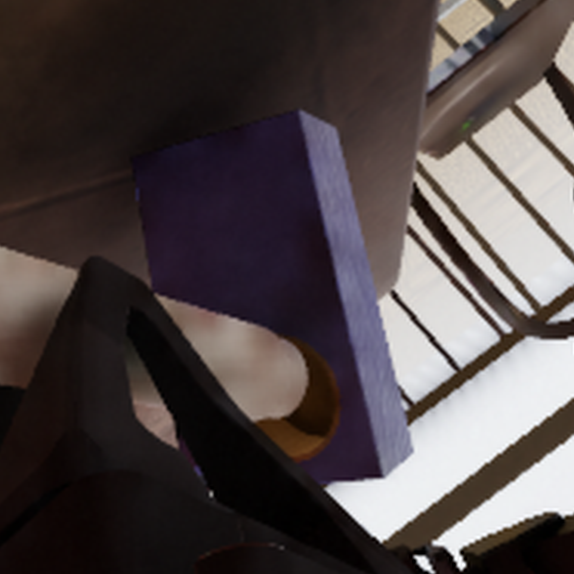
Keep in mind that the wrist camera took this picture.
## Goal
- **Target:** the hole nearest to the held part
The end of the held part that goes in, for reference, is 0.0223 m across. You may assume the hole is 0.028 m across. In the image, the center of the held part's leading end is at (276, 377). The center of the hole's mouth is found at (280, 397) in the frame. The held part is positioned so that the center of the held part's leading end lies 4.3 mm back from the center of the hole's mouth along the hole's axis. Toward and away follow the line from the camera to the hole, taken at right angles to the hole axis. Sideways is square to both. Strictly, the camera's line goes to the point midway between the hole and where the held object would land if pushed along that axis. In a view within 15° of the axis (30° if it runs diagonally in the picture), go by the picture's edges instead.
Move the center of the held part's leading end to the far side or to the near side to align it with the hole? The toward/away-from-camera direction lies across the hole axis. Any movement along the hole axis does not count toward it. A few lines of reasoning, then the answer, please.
Leading end at (276, 377), hole at (280, 397)
Gap along the axis ≈ 4.3 mm
Pushed straight in, it lands at (282, 376)
Its miss has a component of 8.8 px to the near side
Scale that way ≈ 3.69 px/mm
Offset = 8.8 / 3.69 = 2.4 mm
Answer: far side
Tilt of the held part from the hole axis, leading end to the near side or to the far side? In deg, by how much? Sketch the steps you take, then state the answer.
Leading end at (276, 377)
50 mm back along its center line: (143, 347)
If it were straight, that would be at (191, 404)
The difference has a component of 34.4 px to the far side
At about 4.32 px/mm, that's 34.4 / 4.32 = 8.0 mm
Its back end leans asin(8.0 / 50) = 9° that way, so its leading end points to the near side
Answer: near side, 9°
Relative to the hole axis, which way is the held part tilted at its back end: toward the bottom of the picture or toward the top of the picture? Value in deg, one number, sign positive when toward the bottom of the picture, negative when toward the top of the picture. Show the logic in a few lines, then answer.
Leading end at (276, 377)
50 mm back along its center line: (143, 347)
If it were straight, that would be at (191, 404)
The difference has a component of 70.1 px toward the top of the picture
At about 5.13 px/mm, that's 70.1 / 5.13 = 13.7 mm
Its back end leans asin(13.7 / 50) = 16° that way, so its leading end points toward the bottom of the picture
Answer: -16
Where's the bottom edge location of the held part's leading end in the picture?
(285, 417)
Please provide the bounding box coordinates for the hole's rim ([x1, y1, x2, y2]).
[229, 339, 335, 456]
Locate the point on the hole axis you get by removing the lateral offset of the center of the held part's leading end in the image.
(274, 399)
